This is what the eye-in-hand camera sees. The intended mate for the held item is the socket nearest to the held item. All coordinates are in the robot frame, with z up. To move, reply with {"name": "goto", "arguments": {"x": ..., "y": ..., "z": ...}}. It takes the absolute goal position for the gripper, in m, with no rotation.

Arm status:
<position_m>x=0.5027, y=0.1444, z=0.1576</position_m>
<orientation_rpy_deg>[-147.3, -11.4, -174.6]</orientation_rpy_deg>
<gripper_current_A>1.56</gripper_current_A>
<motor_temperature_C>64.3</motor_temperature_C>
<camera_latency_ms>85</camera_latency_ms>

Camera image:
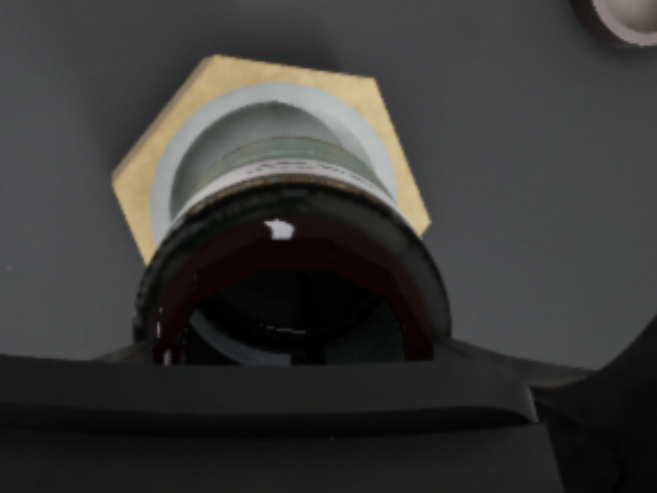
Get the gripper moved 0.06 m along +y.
{"name": "goto", "arguments": {"x": 0.5027, "y": 0.2044, "z": 0.1576}}
